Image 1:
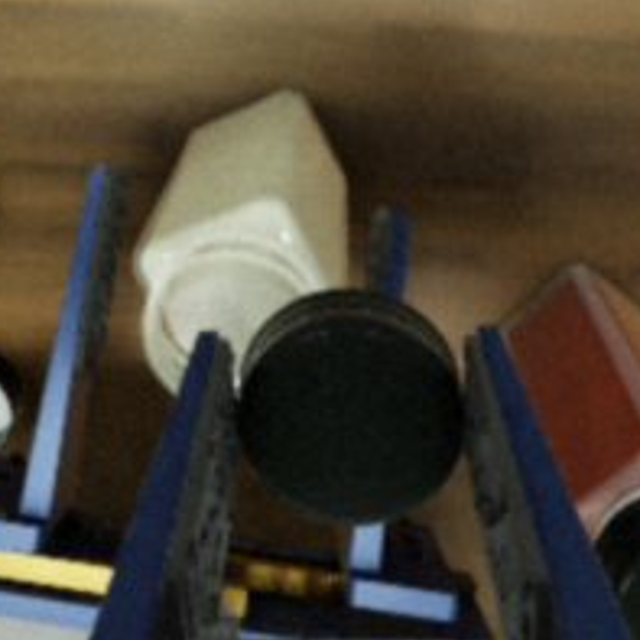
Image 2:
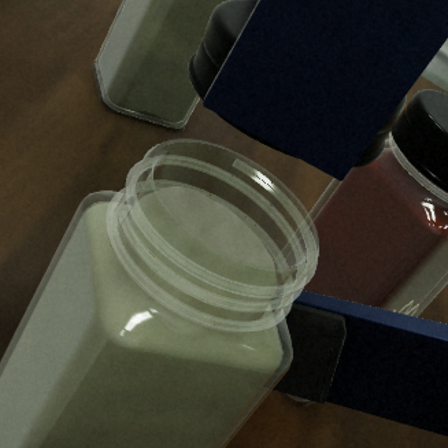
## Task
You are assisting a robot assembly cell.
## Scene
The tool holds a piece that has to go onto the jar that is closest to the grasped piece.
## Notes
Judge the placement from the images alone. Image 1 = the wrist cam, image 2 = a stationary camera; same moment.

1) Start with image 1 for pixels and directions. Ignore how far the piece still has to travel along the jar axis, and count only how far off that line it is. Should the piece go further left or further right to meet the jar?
left

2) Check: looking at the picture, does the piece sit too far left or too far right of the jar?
Too far right

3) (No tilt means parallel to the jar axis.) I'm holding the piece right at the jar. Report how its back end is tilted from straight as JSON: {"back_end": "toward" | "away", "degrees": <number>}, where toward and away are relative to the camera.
{"back_end": "toward", "degrees": 7}

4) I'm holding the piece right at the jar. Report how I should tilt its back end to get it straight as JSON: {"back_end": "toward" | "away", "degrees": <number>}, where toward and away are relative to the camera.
{"back_end": "away", "degrees": 7}

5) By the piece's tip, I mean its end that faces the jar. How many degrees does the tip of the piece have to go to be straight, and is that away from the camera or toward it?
7°, toward the camera
